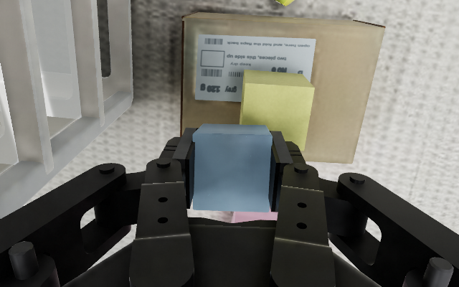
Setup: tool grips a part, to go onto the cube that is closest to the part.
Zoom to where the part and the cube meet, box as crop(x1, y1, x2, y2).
crop(100, 40, 330, 270)
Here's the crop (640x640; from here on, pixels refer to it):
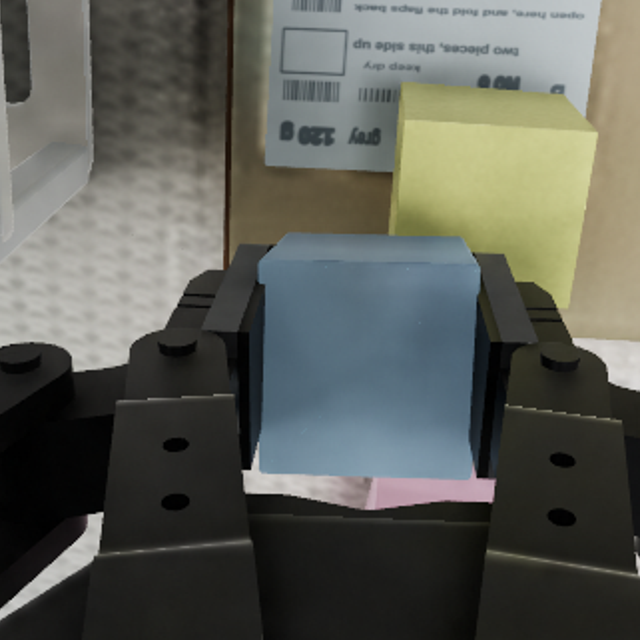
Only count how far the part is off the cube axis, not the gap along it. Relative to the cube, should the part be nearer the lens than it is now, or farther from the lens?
Nearer
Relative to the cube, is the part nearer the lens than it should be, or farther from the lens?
Farther
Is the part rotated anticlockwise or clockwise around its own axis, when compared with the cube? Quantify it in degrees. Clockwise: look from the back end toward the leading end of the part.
Anticlockwise, 3 degrees
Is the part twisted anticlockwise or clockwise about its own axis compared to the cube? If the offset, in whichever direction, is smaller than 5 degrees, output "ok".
ok
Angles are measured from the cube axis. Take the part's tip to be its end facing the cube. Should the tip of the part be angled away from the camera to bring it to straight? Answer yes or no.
no
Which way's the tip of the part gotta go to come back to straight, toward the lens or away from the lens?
Toward
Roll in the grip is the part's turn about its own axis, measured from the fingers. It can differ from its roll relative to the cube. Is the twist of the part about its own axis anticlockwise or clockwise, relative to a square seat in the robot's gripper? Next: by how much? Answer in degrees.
Anticlockwise, 1 degree
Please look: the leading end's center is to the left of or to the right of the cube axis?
Left
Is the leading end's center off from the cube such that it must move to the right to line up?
Yes
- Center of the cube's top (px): (489, 217)
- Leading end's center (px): (372, 323)
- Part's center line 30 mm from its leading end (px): (367, 363)
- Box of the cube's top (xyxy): [387, 117, 599, 310]
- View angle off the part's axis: 12 degrees
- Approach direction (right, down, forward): [0.04, -0.40, 0.92]
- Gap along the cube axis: 5 mm
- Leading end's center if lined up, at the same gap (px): (491, 227)
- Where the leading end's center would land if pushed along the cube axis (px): (373, 311)
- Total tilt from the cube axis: 13 degrees
